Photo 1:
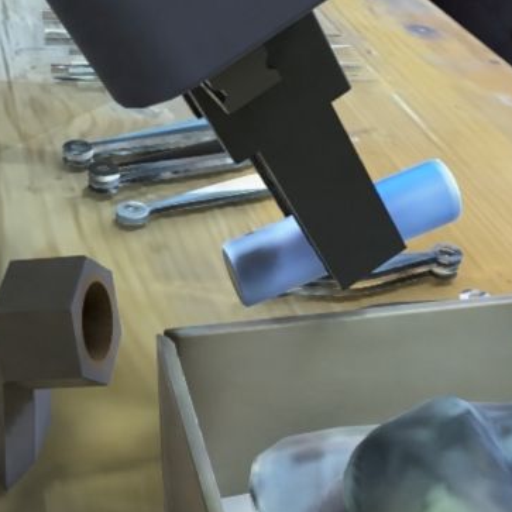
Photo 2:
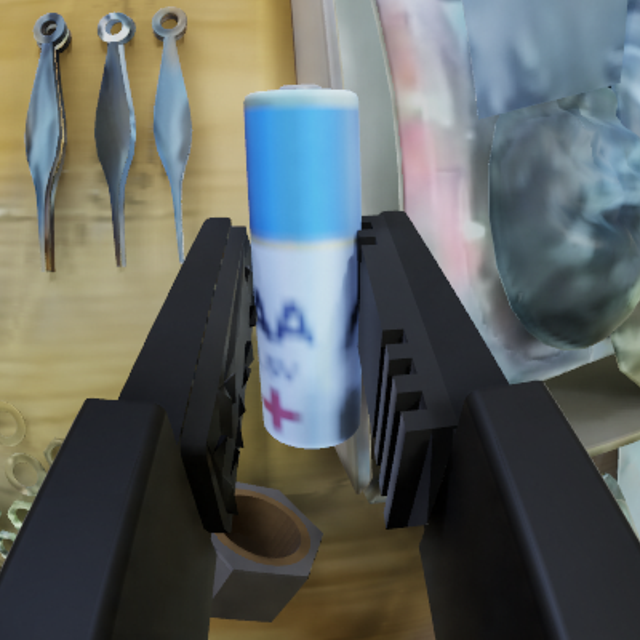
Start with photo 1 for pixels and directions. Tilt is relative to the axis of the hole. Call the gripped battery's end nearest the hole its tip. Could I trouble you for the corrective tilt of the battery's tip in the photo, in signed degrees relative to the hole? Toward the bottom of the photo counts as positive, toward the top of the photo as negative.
-19°

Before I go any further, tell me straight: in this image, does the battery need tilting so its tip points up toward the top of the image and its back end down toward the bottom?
Yes

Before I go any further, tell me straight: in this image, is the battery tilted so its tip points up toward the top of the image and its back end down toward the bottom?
No

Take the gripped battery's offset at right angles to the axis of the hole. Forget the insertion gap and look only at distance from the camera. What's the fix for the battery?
Move it away from the camera.

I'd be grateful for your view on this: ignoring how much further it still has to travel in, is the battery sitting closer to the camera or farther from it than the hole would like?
closer

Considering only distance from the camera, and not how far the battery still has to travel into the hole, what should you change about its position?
Move it farther from the camera

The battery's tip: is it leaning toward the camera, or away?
toward

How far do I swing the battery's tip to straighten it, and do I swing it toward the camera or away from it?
20°, away from the camera

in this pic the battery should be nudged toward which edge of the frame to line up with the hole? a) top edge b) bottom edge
b

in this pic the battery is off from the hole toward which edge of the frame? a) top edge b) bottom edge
a

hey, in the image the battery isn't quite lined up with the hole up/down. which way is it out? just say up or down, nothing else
up
